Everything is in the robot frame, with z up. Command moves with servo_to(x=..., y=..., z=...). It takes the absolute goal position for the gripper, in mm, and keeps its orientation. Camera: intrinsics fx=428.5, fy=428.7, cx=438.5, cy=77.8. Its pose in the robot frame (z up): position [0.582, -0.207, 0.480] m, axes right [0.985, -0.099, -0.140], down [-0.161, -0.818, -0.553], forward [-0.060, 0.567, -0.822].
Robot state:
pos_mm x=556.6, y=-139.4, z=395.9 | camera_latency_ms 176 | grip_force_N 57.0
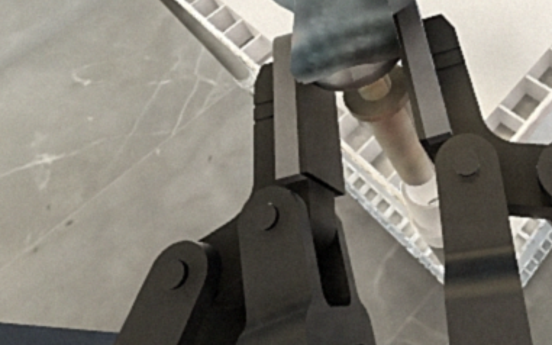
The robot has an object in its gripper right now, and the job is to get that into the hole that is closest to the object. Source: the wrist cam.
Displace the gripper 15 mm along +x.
servo_to(x=571.6, y=-139.4, z=395.9)
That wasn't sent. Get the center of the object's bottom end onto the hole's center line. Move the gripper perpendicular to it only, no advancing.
servo_to(x=558.3, y=-142.9, z=395.9)
